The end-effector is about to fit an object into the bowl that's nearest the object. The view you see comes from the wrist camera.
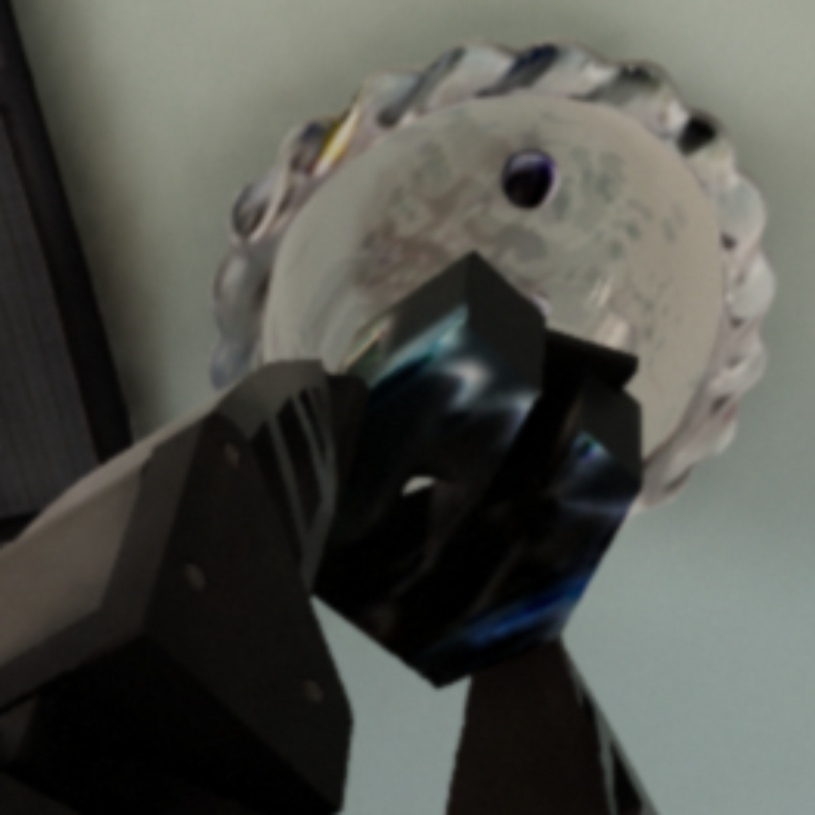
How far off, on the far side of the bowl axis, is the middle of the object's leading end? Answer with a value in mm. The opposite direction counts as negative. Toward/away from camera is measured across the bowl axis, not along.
1.1

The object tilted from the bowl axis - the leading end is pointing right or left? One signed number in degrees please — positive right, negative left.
16

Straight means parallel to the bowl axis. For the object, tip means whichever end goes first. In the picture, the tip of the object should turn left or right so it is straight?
left

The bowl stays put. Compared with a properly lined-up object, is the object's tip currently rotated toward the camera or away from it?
The tip is rotated 4° toward the camera.

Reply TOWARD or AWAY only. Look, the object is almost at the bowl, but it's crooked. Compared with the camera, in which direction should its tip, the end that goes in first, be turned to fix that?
AWAY
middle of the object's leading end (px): x=465, y=446
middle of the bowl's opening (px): x=500, y=330
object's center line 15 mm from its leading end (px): x=455, y=513
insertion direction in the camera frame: [-0.16, -0.44, 0.88]
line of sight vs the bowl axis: 26 deg
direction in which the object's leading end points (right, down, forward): [0.09, -0.57, 0.82]
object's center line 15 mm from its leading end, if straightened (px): x=482, y=498
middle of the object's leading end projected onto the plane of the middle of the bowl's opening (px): x=436, y=362
